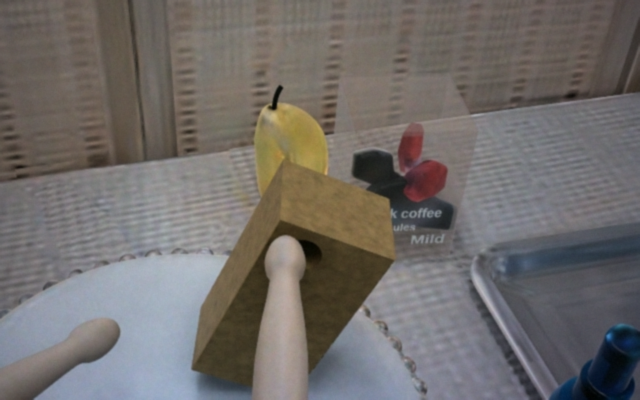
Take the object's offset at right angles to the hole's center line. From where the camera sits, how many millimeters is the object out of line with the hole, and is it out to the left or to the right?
5.5 mm, to the left
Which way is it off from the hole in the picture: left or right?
Left
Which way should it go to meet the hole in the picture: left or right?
Right
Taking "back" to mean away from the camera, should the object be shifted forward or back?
back
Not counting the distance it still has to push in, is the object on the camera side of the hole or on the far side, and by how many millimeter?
On the camera side, 7.2 mm.
